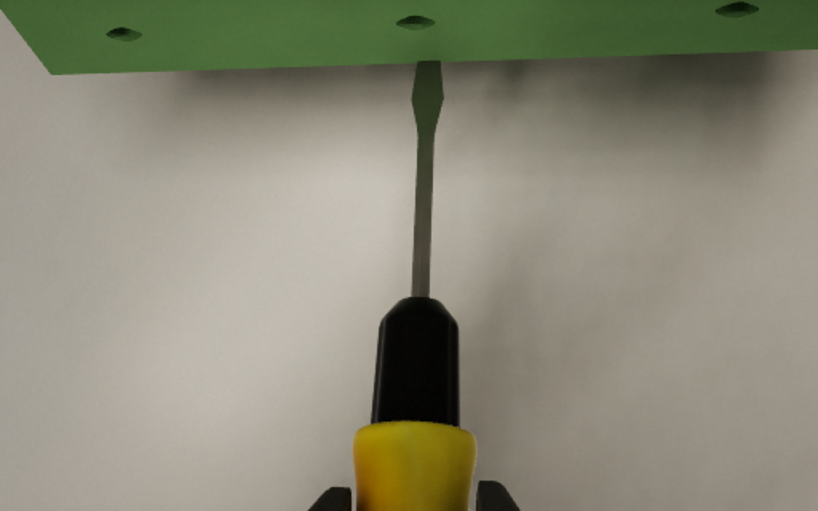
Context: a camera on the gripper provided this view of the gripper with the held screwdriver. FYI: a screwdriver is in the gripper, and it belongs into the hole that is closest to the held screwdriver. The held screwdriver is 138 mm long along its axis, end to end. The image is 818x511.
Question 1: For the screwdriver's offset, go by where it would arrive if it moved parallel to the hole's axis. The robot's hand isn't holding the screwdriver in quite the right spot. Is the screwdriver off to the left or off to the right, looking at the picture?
It's off to the right.
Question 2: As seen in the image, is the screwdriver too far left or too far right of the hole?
Too far right
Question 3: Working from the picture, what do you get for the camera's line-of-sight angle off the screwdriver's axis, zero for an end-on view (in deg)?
51°
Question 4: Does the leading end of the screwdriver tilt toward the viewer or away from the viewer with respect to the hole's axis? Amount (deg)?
toward, 1°
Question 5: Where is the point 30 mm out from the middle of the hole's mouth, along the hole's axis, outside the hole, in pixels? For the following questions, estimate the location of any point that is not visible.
[404, 174]
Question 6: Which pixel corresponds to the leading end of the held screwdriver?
[428, 61]
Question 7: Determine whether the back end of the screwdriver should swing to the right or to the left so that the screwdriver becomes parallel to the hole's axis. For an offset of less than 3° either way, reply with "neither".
neither
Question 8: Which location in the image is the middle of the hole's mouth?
[415, 23]
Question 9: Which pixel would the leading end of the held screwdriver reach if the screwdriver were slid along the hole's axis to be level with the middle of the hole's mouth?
[429, 52]
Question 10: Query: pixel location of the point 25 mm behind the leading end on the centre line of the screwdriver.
[424, 185]
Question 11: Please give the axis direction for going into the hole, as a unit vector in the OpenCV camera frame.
[0.06, -0.89, 0.45]
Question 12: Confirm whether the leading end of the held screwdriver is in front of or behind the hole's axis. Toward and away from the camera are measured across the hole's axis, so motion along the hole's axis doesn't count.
behind
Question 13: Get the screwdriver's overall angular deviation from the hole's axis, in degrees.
2°
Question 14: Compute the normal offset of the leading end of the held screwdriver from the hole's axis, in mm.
8 mm
